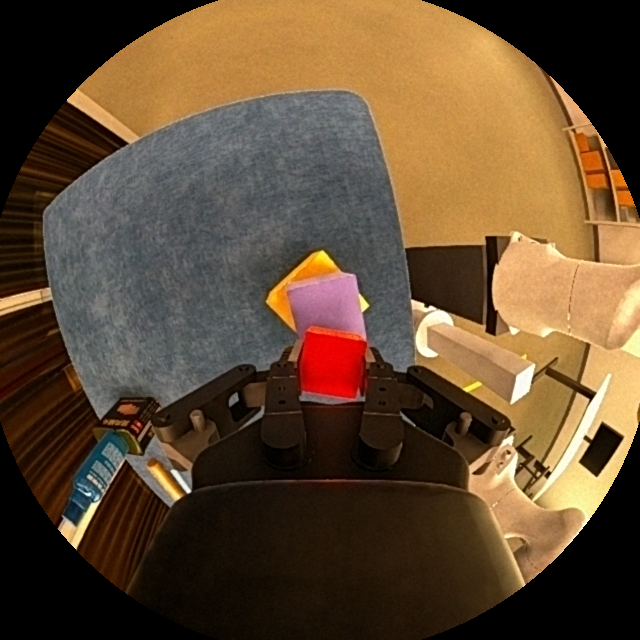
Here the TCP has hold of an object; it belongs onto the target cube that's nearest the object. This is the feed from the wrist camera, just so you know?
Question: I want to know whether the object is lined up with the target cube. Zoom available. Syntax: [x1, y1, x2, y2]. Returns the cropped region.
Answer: [210, 250, 420, 460]
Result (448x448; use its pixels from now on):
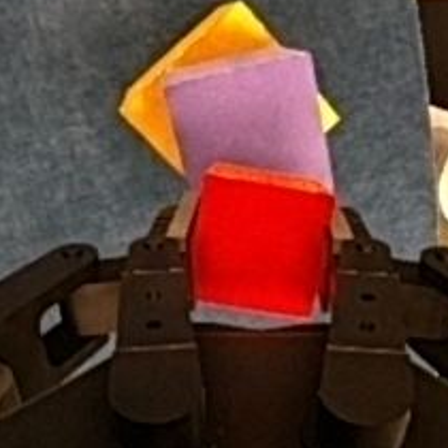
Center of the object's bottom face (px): (259, 223)
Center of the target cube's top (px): (253, 141)
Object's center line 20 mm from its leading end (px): (259, 237)
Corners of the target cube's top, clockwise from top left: (162, 86), (311, 51), (335, 190), (198, 227)
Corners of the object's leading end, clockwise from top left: (215, 162), (320, 180), (300, 280), (199, 263)
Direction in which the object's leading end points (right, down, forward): [0.05, -0.05, 1.00]
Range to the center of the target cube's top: 16.5 cm
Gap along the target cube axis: 0.99 cm
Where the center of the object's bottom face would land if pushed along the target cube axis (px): (253, 212)
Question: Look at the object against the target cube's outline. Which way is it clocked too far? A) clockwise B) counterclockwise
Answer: A
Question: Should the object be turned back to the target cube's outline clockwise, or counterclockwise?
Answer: counterclockwise
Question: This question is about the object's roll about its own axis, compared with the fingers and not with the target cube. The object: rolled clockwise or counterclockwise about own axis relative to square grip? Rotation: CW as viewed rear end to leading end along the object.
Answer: Clockwise
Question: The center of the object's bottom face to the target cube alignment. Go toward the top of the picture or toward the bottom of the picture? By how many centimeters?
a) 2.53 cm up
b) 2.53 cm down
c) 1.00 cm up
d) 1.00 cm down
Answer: a
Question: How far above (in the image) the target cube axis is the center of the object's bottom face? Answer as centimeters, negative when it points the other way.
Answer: -2.53
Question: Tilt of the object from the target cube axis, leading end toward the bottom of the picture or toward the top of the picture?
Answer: Down
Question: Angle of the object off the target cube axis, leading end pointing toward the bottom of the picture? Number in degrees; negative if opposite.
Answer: 11.4
